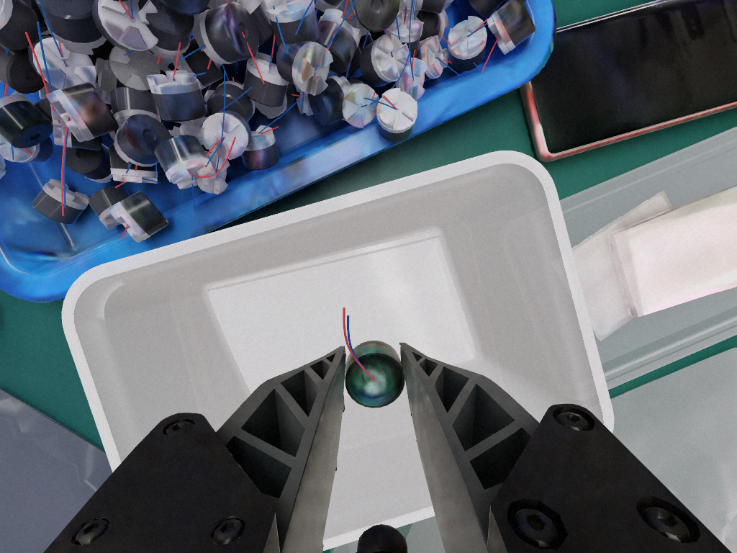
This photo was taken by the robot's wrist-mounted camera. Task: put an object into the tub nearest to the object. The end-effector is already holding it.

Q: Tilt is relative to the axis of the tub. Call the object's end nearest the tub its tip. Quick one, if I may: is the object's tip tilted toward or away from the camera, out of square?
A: Toward
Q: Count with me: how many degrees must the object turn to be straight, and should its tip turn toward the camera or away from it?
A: 9 degrees, away from the camera.
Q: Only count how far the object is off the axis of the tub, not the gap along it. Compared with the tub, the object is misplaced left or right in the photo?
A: Right
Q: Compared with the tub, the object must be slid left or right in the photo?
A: Left
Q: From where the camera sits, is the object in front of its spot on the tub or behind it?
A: in front
